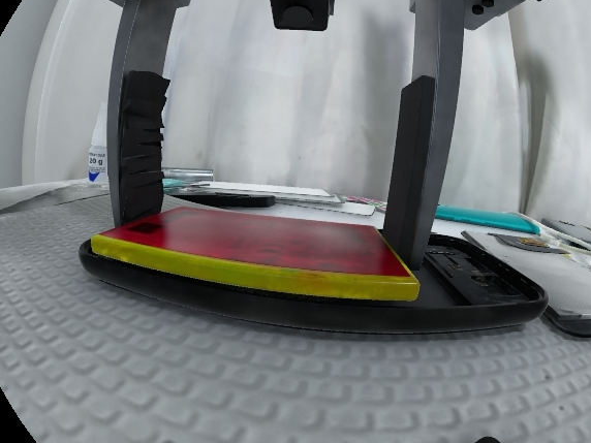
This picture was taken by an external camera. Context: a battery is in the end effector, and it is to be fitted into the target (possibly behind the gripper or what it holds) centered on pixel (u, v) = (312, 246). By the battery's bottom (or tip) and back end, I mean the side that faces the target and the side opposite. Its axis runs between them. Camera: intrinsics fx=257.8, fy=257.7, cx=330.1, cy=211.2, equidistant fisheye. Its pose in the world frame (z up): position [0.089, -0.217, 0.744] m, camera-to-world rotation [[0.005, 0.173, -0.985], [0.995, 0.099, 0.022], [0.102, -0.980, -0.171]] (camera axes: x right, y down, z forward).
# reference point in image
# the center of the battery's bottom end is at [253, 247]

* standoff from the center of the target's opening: 1 mm
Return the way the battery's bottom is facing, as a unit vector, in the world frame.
[0.00, 0.00, -1.00]
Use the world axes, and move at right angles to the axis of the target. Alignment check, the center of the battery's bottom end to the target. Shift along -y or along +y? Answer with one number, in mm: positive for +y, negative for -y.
16
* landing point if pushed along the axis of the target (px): [253, 252]
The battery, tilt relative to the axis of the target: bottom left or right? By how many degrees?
0°
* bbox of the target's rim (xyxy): [68, 208, 560, 297]
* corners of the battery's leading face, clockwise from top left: [91, 253], [182, 216], [373, 236], [417, 302]
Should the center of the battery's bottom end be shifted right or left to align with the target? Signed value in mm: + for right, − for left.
18
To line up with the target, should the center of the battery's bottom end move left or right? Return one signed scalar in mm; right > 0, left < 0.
18
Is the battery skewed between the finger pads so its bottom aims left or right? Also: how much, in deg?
0°
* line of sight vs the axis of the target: 72°
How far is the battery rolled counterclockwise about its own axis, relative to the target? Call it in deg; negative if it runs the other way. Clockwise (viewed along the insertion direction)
1
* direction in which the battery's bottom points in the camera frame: [-0.10, 0.98, 0.17]
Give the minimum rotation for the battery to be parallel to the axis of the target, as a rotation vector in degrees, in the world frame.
[0, 0, 0]
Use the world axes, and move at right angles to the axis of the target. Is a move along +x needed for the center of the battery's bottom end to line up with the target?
no
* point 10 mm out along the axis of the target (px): [315, 215]
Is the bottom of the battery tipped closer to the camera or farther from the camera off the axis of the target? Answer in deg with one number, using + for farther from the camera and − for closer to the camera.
0
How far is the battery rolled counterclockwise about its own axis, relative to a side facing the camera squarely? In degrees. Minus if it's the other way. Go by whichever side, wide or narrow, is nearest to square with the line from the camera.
-15
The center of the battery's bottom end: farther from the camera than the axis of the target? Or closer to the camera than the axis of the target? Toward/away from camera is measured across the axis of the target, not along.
closer
